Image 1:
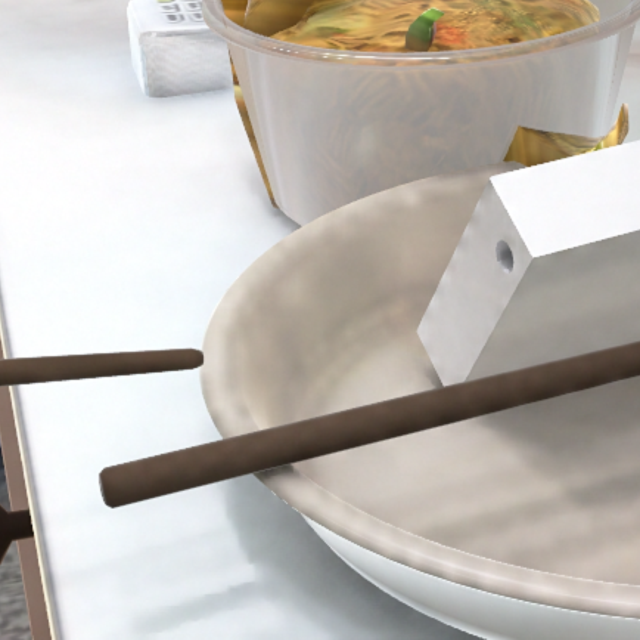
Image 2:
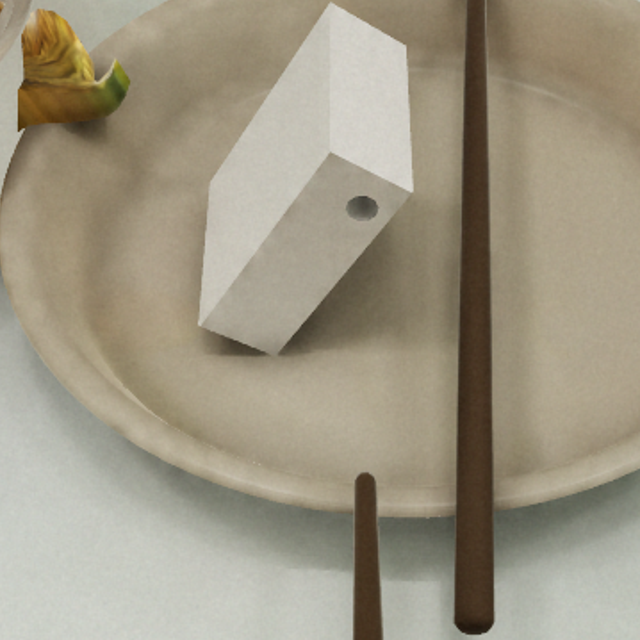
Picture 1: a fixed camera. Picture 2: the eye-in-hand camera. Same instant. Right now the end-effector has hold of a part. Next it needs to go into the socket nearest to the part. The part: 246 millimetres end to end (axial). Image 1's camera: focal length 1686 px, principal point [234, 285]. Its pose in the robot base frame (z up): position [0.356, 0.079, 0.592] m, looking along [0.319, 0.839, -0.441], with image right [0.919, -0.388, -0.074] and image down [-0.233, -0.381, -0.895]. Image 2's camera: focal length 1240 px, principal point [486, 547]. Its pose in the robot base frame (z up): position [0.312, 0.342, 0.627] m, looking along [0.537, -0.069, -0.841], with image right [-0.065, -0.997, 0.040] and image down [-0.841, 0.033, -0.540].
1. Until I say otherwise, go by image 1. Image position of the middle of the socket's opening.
[504, 256]
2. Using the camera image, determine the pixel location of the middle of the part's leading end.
[200, 358]
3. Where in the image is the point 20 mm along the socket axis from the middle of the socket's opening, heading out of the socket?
[417, 279]
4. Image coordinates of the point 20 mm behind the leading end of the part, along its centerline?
[102, 365]
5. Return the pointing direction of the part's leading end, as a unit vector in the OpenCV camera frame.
[0.91, -0.05, 0.41]
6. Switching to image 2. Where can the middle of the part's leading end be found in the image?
[365, 476]
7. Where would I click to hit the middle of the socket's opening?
[362, 208]
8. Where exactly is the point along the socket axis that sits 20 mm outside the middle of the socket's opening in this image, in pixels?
[363, 276]
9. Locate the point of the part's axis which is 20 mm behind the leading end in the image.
[366, 552]
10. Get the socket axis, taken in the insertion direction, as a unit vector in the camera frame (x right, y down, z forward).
[-0.06, -0.84, 0.54]
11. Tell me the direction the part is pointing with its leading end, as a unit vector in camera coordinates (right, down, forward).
[-0.08, -0.71, 0.70]
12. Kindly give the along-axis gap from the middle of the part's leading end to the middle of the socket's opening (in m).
0.0671 m
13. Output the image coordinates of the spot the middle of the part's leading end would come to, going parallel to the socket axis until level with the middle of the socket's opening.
[361, 225]
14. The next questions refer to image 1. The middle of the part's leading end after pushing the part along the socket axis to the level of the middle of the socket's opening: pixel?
[503, 276]
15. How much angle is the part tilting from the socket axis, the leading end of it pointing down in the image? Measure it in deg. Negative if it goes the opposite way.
10
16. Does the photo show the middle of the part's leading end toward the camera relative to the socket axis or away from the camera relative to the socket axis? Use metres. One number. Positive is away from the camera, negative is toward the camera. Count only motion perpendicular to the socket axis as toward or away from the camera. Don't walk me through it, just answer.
0.0027
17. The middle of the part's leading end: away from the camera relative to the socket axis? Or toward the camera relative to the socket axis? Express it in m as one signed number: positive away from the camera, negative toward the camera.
0.0027
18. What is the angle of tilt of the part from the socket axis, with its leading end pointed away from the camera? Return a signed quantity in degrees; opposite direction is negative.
6
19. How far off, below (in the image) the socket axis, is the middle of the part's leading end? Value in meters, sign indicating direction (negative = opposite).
0.0039
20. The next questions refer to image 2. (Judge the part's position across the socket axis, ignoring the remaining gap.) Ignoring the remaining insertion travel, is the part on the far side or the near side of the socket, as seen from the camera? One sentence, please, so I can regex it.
It is on the far side.
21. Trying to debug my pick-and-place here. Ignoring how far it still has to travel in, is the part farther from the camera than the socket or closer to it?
Farther
